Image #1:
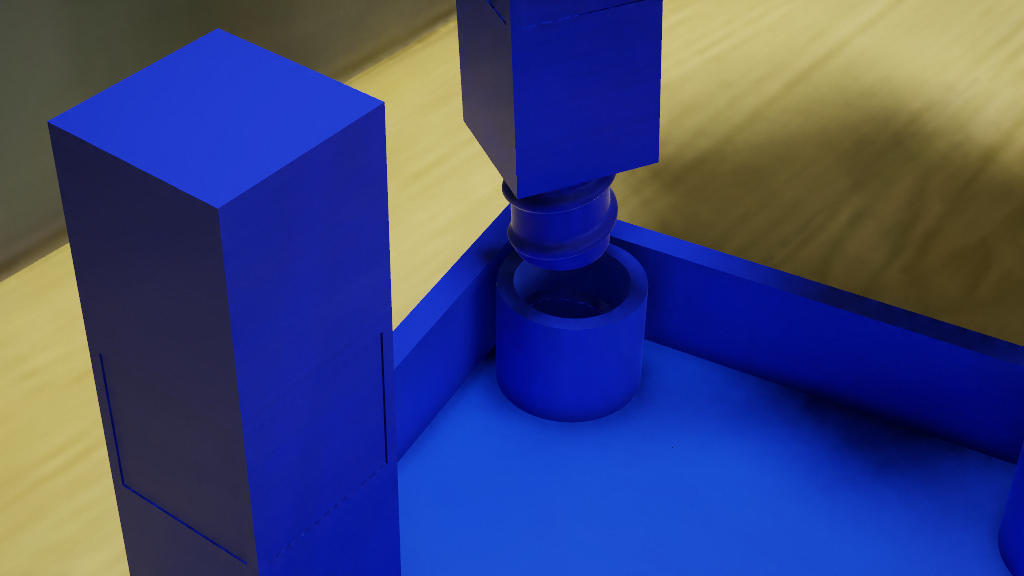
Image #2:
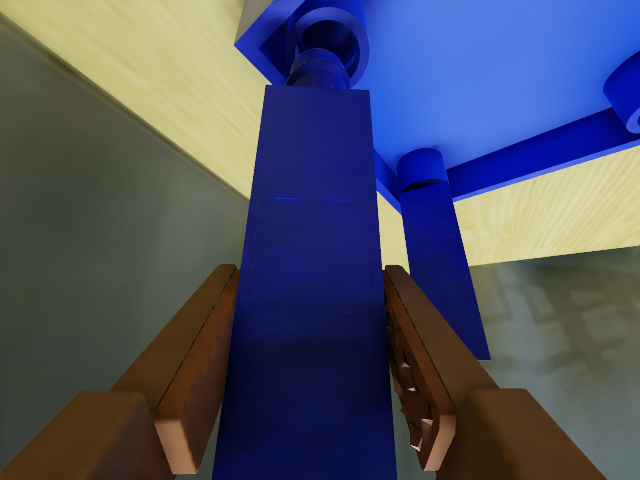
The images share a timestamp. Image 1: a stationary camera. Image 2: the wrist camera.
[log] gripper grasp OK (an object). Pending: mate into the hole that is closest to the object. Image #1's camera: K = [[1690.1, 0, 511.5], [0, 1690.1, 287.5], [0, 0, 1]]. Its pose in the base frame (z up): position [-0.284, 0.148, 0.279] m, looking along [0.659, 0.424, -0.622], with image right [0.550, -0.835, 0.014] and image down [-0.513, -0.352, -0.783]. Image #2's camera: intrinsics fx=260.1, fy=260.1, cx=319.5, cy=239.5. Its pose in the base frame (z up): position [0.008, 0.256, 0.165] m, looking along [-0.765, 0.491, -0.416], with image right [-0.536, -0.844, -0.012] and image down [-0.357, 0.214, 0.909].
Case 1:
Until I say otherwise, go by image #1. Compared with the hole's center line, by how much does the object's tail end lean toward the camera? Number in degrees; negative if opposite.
1
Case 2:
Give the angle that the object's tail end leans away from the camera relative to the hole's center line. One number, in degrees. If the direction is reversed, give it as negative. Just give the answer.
-1
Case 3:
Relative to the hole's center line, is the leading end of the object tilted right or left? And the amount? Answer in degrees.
right, 3 degrees
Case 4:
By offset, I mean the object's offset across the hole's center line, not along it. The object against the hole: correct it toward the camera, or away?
toward the camera
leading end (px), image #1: (560, 241)
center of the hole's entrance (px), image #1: (572, 281)
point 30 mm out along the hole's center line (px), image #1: (577, 161)
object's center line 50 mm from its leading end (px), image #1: (555, 30)
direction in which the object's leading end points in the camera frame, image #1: [0.03, 0.77, 0.63]
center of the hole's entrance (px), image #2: (327, 58)
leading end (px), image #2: (317, 75)
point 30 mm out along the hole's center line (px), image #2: (327, 114)
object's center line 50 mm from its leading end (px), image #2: (313, 191)
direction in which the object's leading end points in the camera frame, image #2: [0.02, -0.93, 0.37]
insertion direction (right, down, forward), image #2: [0.01, -0.91, 0.42]
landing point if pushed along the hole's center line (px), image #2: (317, 61)
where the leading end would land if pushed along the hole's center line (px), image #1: (558, 272)
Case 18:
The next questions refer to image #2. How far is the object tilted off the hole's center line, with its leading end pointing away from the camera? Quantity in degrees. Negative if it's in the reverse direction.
-3
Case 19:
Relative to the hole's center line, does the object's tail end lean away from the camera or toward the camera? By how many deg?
away, 3 degrees
